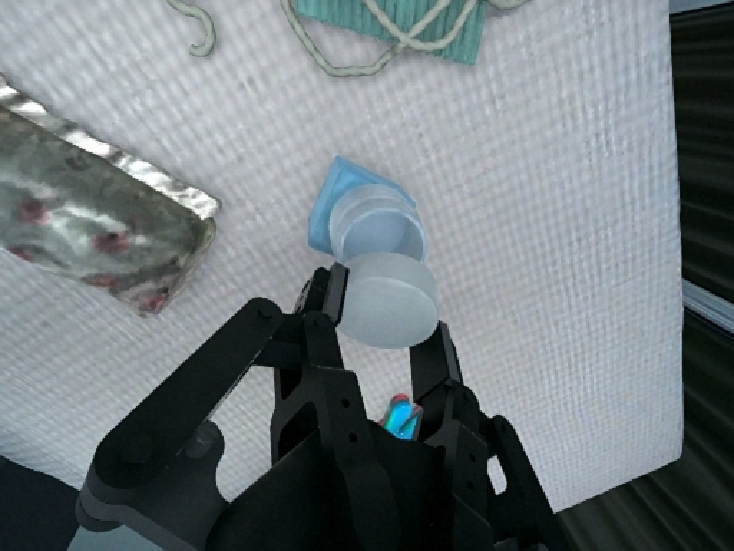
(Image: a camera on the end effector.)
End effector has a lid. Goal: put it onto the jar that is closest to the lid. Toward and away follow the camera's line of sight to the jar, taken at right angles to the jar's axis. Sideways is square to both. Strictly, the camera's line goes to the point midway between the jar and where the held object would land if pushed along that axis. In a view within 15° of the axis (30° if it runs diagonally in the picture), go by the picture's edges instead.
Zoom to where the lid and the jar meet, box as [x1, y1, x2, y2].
[260, 180, 480, 400]
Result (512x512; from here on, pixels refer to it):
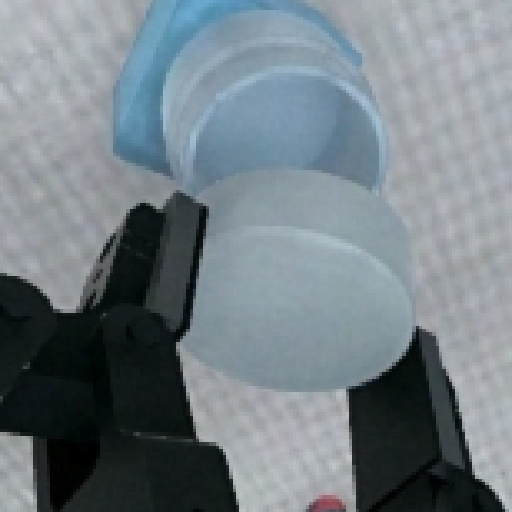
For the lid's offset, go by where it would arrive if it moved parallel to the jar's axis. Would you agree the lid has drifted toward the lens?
No
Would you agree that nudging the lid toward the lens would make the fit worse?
No
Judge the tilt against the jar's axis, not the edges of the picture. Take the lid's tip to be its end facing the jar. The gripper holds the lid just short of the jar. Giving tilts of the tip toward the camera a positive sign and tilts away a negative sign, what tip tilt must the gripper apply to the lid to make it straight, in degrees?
-10°
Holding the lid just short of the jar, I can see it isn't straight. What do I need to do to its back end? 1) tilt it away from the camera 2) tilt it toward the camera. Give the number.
2
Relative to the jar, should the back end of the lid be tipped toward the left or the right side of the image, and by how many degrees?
Toward the right side, 21 degrees
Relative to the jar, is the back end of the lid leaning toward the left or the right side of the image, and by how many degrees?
Toward the left side, 21 degrees
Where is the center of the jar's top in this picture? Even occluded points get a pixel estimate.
(287, 168)
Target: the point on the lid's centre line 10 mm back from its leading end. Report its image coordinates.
(289, 290)
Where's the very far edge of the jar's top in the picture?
(321, 251)
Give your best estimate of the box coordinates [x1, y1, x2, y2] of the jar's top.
[182, 65, 389, 259]
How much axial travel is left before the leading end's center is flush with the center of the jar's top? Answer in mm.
10 mm
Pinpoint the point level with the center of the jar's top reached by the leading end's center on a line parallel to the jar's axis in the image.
(286, 233)
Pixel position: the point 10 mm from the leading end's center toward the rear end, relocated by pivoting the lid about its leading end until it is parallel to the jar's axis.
(304, 279)
